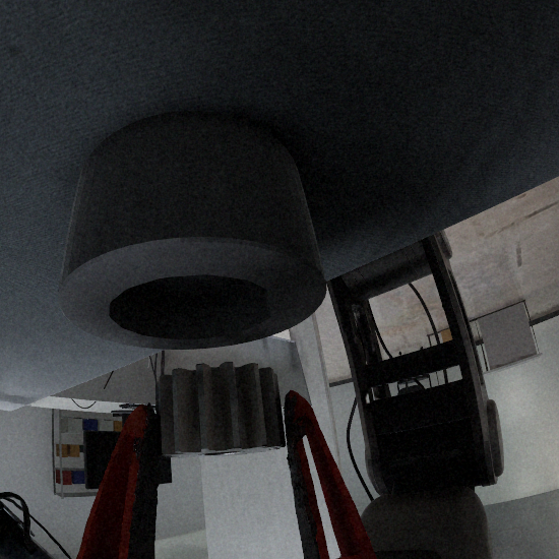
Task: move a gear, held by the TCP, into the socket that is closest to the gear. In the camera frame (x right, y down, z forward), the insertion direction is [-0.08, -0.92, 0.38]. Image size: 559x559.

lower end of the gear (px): [216, 380]
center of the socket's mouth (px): [193, 314]
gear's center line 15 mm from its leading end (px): [219, 422]
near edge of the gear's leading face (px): [216, 361]
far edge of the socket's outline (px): [196, 339]
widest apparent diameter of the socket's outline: 169 px
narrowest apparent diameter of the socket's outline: 64 px
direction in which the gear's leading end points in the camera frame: [-0.08, -0.88, 0.47]
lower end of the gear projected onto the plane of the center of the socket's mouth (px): [214, 349]
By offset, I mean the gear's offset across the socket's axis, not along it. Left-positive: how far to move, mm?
5.7 mm
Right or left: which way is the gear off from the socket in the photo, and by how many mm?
Right, 5.7 mm
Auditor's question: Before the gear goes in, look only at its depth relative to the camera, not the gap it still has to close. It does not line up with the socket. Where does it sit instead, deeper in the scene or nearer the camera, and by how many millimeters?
Deeper in the scene, 36.3 mm
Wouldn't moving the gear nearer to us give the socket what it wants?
Yes
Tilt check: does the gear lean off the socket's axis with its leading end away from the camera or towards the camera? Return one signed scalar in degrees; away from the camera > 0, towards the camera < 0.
5
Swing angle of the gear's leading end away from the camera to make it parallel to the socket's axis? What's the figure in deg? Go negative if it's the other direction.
-5
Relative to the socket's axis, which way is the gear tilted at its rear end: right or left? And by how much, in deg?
0°
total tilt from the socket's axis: 5°
